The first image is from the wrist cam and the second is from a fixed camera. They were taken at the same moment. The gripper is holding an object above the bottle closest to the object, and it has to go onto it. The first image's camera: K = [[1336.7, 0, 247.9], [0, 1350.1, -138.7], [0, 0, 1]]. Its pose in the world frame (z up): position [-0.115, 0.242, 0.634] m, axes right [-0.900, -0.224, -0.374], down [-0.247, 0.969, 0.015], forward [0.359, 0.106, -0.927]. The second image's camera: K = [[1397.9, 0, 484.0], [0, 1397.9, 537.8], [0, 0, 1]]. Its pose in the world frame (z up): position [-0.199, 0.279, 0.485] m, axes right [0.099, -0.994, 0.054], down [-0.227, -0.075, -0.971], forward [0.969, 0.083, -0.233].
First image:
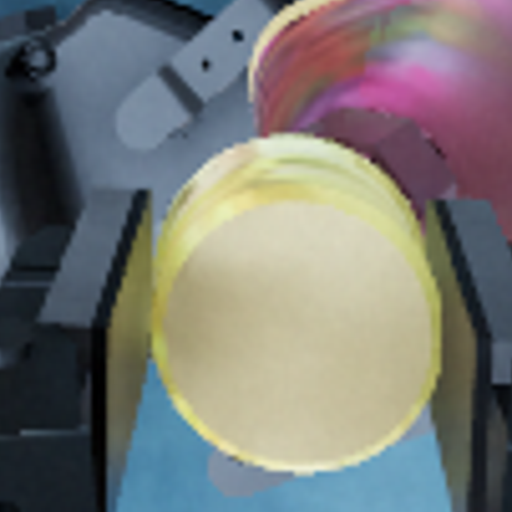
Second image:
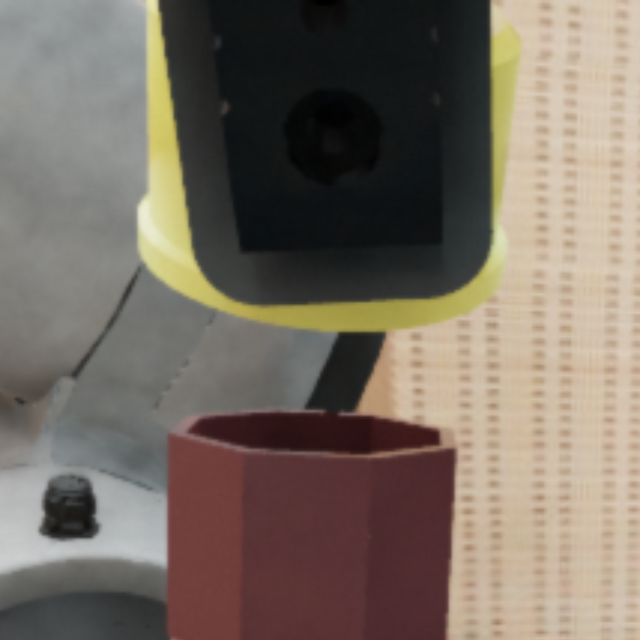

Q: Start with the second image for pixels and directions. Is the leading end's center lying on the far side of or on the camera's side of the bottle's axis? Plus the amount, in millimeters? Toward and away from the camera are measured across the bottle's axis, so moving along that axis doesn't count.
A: camera's side, 0.7 mm
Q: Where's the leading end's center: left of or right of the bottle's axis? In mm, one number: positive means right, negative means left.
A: 0.0
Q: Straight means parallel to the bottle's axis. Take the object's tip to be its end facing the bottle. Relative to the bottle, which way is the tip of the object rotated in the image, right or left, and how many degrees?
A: Left, 2 degrees
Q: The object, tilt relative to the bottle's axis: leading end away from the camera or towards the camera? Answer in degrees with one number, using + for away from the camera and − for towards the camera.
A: 21
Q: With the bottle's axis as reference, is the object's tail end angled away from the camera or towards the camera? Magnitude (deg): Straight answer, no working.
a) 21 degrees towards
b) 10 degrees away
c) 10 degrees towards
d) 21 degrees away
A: a
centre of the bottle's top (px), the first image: (326, 232)
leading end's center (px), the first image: (290, 269)
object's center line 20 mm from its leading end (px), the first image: (292, 324)
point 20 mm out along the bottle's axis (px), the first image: (273, 278)
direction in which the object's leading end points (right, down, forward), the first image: [0.02, 0.01, 1.00]
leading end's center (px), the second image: (323, 255)
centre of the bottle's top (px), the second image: (318, 430)
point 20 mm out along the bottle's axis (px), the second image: (324, 211)
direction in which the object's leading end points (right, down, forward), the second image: [-0.12, 0.82, 0.56]
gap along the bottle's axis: 16.1 mm
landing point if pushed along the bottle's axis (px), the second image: (318, 431)
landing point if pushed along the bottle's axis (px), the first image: (331, 233)
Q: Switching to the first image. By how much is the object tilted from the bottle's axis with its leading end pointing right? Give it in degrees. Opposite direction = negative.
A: -21
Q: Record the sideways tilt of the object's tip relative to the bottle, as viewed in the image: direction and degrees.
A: Left, 21°
